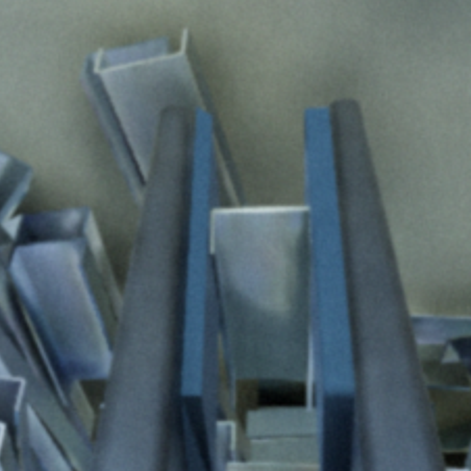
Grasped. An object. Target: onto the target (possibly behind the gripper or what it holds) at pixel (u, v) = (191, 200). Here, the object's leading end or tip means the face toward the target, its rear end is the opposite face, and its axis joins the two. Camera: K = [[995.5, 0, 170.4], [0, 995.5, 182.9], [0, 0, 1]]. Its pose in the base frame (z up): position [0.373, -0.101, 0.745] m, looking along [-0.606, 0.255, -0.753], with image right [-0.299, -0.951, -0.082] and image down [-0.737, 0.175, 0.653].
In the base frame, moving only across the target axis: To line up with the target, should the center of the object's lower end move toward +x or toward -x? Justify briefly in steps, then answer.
Move to the right ≈ -11.4 mm, along [-0.30, -0.95, 0.00]
Move further from the camera ≈ -8.7 mm, along [-0.95, 0.30, 0.00]
x: -11.4 × -0.3 + -8.7 × -0.95 = 11.7 mm
Answer: +x
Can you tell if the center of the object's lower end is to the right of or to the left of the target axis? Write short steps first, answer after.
Leading end at (266, 303), target at (191, 200)
Gap along the axis ≈ 11.0 mm
Pushed straight on, it lands at (267, 248)
Its miss has a component of 78.1 px to the right
Scale that way ≈ 6.83 px/mm
Offset = 78.1 / 6.83 = 11.4 mm
Answer: right
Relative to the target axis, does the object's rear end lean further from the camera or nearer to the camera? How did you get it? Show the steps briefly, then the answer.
If it were straight, the object would be seen about 48° from end-on
It's seen about 63° from end-on
Its rear end leans 63 - 48 = 15° further from the camera, so its leading end points nearer to the camera
Answer: further
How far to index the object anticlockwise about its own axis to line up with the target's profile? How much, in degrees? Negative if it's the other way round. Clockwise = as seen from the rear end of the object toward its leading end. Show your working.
Across its leading end, its midline runs from (221, 304) to (311, 302)
Matched to the target, that would run from (223, 308) to (310, 298)
So it's rolled about 12° clockwise
Answer: 12
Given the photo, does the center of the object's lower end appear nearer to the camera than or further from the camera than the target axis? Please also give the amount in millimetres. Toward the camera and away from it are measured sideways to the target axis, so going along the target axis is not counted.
further, 8.7 mm
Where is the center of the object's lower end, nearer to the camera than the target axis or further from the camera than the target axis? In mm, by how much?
further, 8.7 mm
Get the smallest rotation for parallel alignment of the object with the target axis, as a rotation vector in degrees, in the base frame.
[2, 15, 0]
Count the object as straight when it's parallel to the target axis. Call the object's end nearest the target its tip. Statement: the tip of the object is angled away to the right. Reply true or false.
false
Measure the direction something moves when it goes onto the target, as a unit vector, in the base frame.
[0.00, 0.00, -1.00]
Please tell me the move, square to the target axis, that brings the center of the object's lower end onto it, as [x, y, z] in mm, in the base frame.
[11.8, 8.3, 0.0]
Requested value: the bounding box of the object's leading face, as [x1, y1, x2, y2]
[208, 205, 314, 375]
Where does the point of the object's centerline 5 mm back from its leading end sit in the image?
(267, 336)
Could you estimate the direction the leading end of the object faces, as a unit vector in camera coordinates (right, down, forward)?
[0.03, -0.83, 0.56]
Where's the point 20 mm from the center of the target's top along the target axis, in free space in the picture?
(181, 304)
